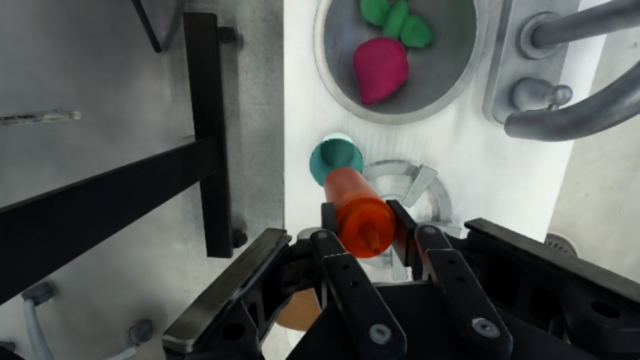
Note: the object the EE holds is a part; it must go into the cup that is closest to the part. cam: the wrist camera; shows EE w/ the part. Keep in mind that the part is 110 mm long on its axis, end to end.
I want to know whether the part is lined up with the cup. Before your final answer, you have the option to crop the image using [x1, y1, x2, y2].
[270, 100, 480, 310]
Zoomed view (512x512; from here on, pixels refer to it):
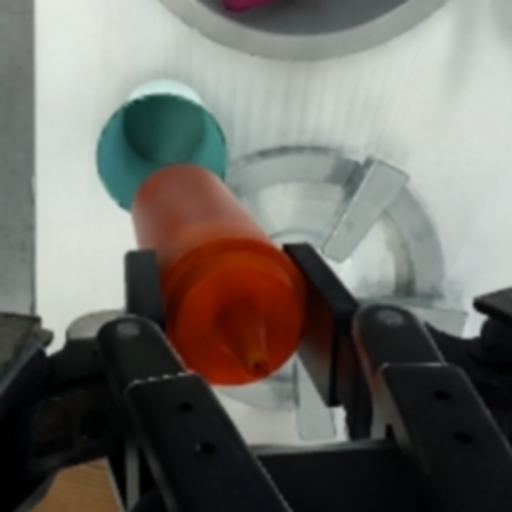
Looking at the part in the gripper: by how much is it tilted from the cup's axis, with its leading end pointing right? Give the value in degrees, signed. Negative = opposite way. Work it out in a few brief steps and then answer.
Leading end at (181, 211)
50 mm back along its center line: (205, 262)
If it were straight, that would be at (183, 271)
The difference has a component of 22.2 px right
At about 3.77 px/mm, that's 22.2 / 3.77 = 5.9 mm
Its tail end leans asin(5.9 / 50) = 7° that way, so its leading end points left
Final answer: -7
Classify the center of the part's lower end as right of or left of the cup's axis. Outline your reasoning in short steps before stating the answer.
Leading end at (181, 211), cup at (161, 159)
Gap along the axis ≈ 18.9 mm
Pushed straight in, it lands at (180, 195)
Its miss has a component of 19.2 px right
Scale that way ≈ 2.79 px/mm
Offset = 19.2 / 2.79 = 6.9 mm
Final answer: Right
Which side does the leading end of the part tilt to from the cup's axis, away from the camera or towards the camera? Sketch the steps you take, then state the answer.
Leading end at (181, 211)
50 mm back along its center line: (205, 262)
If it were straight, that would be at (183, 271)
The difference has a component of 8.9 px towards the camera
At about 3.47 px/mm, that's 8.9 / 3.47 = 2.6 mm
Its tail end leans asin(2.6 / 50) = 3° that way, so its leading end points away from the camera
Final answer: Away
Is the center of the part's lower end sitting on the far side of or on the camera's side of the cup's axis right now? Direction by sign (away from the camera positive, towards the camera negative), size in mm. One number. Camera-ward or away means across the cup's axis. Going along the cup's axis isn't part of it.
13.4
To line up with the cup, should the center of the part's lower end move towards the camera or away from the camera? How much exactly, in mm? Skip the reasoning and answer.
Towards, 13.4 mm
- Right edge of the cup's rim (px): (225, 159)
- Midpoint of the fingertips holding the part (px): (216, 282)
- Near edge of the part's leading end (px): (181, 162)
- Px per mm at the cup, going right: 2.8
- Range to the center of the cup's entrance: 24.8 cm
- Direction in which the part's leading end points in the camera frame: [-0.05, -0.24, 0.97]
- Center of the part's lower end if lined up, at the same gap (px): (160, 173)
